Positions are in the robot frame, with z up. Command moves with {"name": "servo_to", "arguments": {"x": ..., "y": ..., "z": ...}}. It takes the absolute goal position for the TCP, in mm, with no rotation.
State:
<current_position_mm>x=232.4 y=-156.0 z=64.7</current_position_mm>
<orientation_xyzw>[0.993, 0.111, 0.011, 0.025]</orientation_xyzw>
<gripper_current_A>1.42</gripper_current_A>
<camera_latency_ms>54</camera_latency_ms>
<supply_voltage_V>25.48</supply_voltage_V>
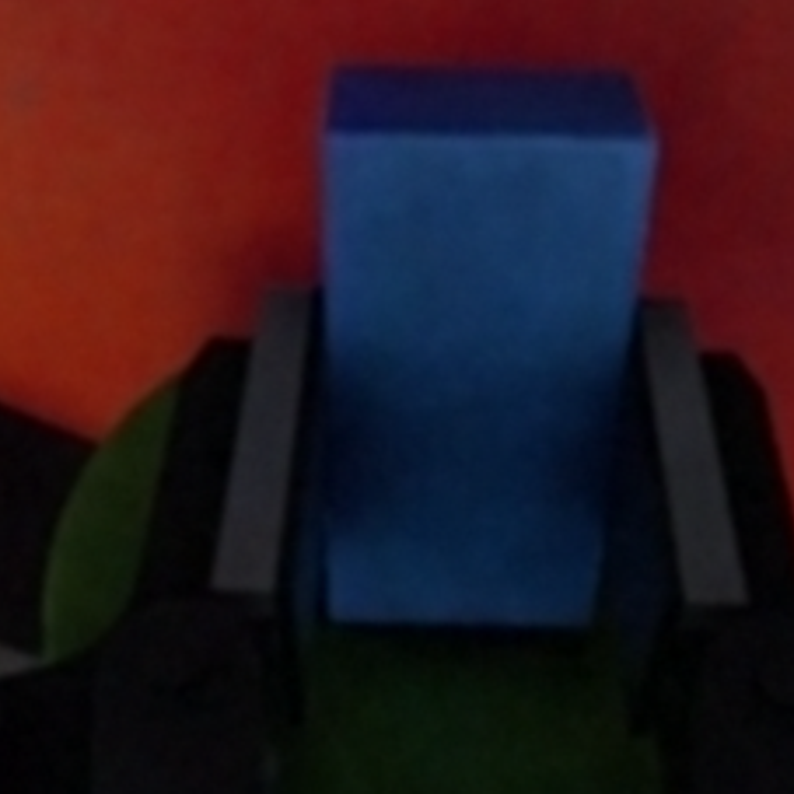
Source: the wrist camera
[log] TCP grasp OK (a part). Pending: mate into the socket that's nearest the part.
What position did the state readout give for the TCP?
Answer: x=232.4 y=-156.0 z=64.7
